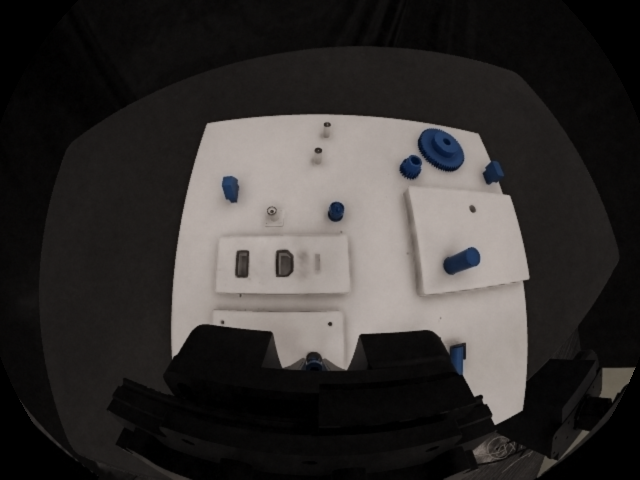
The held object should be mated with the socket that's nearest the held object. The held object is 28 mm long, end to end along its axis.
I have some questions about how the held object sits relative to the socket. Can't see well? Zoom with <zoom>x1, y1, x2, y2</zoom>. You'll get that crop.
<zoom>260, 320, 360, 420</zoom>
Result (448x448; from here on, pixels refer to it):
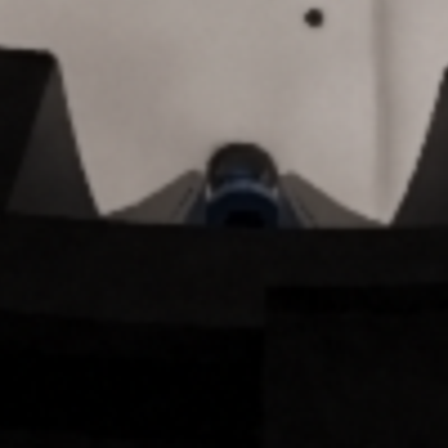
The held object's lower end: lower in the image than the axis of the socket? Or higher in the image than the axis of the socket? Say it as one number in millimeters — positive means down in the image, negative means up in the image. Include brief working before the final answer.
Leading end at [242, 192], socket at [241, 175]
Gap along the axis ≈ 6.2 mm
Pushed straight in, it lands at [242, 184]
Its miss has a component of 9.1 px down in the image
Scale that way ≈ 5.25 px/mm
Offset = 9.1 / 5.25 = 1.7 mm
Answer: +1.7
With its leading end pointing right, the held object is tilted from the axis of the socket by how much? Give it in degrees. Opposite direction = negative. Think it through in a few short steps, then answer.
Leading end at [242, 192]
20 mm back along its center line: [241, 215]
If it were straight, that would be at [243, 218]
The difference has a component of 2.0 px left
At about 6.47 px/mm, that's 2.0 / 6.47 = 0.3 mm
Its rear end leans asin(0.3 / 20) = 1° that way, so its leading end points right
Answer: +1
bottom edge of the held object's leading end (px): [242, 214]
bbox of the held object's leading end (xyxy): [219, 169, 266, 213]
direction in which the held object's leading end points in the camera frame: [-0.01, 0.32, 0.95]
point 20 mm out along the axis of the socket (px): [242, 199]
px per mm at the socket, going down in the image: 5.3
